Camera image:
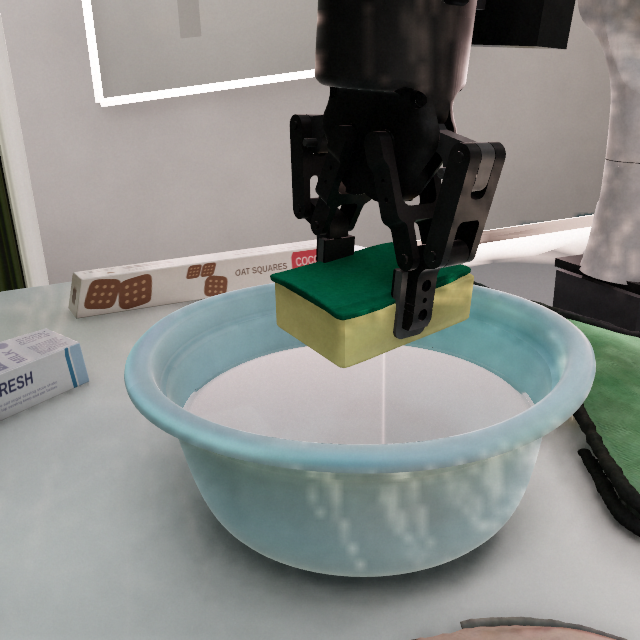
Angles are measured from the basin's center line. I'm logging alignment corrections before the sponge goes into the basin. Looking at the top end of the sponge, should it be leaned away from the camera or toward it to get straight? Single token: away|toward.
away
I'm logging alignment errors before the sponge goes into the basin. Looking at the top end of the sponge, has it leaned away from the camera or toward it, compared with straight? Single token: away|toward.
toward
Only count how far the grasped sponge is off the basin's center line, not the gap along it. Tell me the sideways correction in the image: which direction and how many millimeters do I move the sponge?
Left, 9.0 mm
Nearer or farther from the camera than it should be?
farther
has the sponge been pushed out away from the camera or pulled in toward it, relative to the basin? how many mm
pushed out away from the camera, 6.1 mm
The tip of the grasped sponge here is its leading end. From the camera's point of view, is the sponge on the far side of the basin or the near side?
The far side
